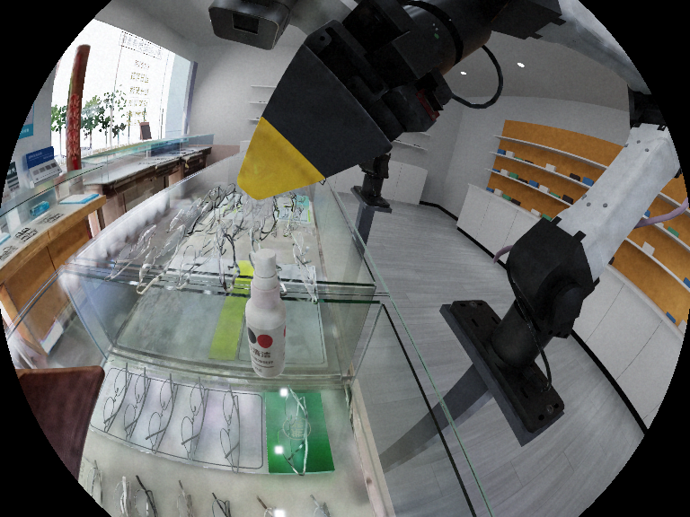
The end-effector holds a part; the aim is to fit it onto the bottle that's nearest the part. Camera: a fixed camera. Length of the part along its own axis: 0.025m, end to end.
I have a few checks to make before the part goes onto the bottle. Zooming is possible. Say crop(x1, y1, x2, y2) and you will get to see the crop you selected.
crop(180, 170, 280, 270)
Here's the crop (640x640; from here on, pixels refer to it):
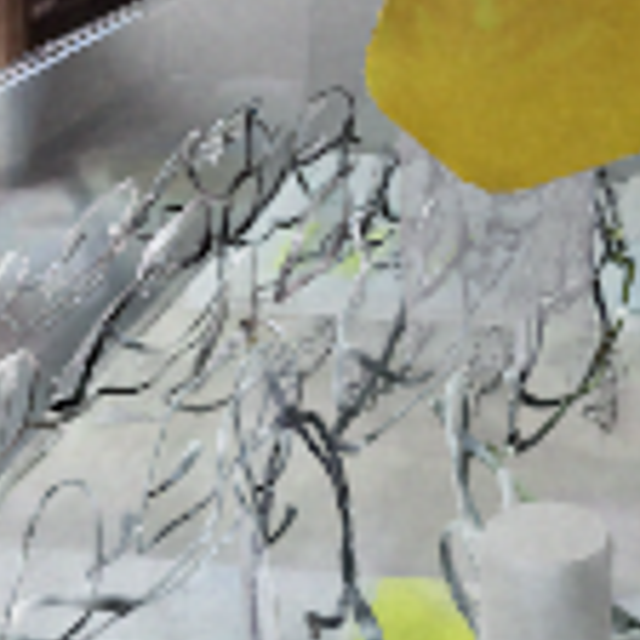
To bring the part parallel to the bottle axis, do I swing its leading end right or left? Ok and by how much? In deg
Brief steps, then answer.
Leading end at x=500, y=345
10 mm back along its center line: x=495, y=232
If it were straight, that would be at x=504, y=235
The difference has a component of 10.1 px left
At about 11.71 px/mm, that's 10.1 / 11.71 = 0.9 mm
Its top leans asin(0.9 / 10) = 5° that way, so its leading end points right
Final answer: left, 5 deg
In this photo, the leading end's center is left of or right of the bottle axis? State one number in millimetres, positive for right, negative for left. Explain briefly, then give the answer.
Leading end at x=500, y=345, bottle at x=546, y=531
Gap along the axis ≈ 18.1 mm
Pushed straight on, it lands at x=496, y=530
Its miss has a component of 50.5 px left
Scale that way ≈ 10.74 px/mm
Offset = 50.5 / 10.74 = 4.7 mm
Final answer: -4.7
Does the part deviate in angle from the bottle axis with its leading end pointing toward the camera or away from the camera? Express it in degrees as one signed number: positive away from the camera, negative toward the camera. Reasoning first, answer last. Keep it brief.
Leading end at x=500, y=345
10 mm back along its center line: x=495, y=232
If it were straight, that would be at x=504, y=235
The difference has a component of 4.2 px away from the camera
At about 3.82 px/mm, that's 4.2 / 3.82 = 1.1 mm
Its top leans asin(1.1 / 10) = 6° that way, so its leading end points toward the camera
Final answer: -6
